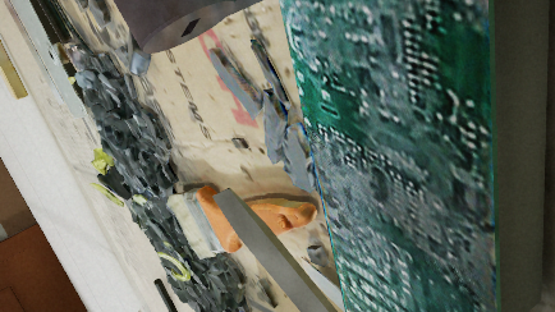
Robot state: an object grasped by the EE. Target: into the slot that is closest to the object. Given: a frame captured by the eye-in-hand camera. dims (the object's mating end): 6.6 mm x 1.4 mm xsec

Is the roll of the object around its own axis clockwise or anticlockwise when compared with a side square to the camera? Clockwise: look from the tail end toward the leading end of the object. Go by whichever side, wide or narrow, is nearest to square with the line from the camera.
Clockwise
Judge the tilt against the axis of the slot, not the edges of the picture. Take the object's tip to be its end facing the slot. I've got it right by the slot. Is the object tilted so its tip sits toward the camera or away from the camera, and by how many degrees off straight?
Tip toward the camera, 8°
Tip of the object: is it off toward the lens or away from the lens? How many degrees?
Toward the lens, 8°
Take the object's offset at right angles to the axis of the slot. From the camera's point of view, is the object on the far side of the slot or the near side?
The near side
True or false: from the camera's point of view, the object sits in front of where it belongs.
True
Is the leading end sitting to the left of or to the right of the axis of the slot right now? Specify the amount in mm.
Left, 9 mm
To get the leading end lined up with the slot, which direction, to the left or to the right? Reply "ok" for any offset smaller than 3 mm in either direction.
Right
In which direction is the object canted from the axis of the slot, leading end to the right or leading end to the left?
Left
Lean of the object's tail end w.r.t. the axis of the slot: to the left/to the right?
Right
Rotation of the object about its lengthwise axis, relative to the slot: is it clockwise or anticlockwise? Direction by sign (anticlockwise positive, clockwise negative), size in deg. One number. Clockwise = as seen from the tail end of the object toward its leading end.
-16
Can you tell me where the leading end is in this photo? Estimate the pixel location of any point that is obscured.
(220,192)
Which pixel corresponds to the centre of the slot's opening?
(190,27)
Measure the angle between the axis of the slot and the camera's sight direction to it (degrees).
77°
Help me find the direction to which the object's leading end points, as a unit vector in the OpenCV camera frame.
[-0.60, -0.78, -0.17]
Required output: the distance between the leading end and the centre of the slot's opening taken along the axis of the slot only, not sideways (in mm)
27 mm
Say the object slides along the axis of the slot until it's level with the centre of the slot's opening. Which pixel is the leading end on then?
(137,45)
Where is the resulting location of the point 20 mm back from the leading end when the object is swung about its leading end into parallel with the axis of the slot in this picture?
(283,301)
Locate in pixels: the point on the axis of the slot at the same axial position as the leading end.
(267,164)
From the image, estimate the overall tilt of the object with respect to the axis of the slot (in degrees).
12°
